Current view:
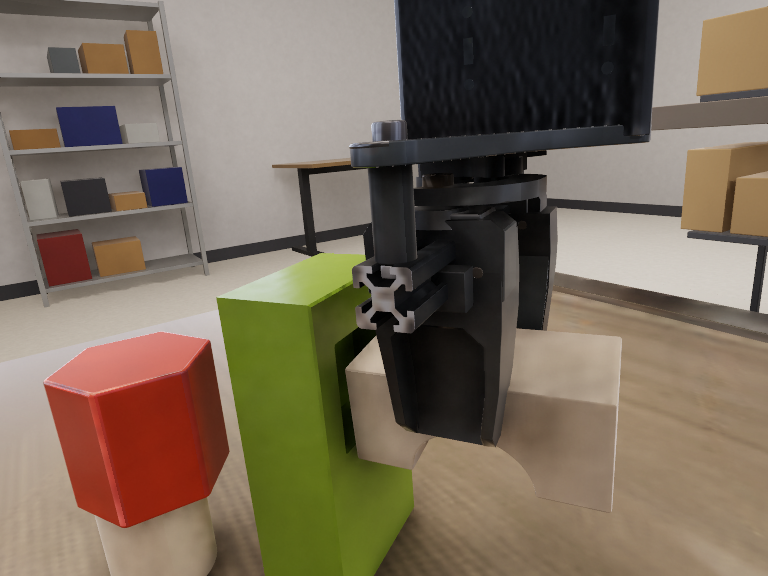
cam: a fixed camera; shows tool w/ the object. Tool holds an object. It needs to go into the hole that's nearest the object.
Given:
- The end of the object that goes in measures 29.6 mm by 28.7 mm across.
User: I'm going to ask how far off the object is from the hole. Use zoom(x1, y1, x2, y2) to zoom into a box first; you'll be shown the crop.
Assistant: zoom(240, 126, 690, 576)
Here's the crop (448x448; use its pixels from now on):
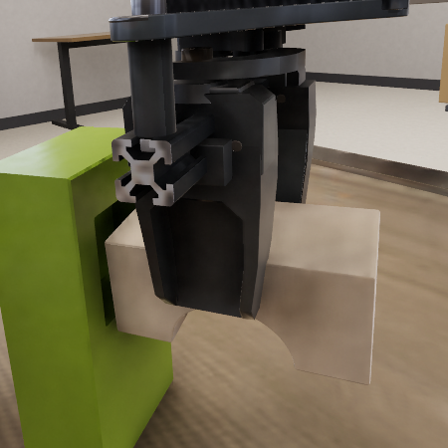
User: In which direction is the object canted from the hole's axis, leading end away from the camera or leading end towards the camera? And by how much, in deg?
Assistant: Towards, 0.3 degrees
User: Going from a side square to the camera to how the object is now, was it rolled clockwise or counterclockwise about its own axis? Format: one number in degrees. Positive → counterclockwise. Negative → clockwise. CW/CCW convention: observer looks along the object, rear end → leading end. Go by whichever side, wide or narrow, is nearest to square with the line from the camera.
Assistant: 35.9
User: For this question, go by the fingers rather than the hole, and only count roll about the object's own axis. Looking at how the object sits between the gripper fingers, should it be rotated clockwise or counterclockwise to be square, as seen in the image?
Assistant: Clockwise
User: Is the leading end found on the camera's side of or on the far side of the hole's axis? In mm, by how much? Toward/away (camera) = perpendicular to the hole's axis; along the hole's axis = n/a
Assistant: Far side, 2.2 mm
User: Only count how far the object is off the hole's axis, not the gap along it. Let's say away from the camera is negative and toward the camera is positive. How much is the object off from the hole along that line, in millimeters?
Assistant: -2.2 mm
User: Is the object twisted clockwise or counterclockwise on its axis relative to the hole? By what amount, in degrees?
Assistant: Counterclockwise, 5.9 degrees
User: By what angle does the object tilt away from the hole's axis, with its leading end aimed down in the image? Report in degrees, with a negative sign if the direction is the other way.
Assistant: 0.6
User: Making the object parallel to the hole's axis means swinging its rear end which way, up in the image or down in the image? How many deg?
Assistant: Down, 0.6 degrees
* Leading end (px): (133, 257)
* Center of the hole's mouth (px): (128, 247)
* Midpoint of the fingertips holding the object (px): (233, 271)
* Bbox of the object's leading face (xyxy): [100, 190, 159, 331]
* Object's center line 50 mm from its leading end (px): (316, 285)
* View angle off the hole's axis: 63.6 degrees
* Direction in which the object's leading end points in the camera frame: [-0.90, -0.05, 0.43]
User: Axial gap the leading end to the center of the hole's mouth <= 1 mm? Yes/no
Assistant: Yes
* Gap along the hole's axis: 0.9 mm
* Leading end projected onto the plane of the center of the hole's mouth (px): (130, 257)
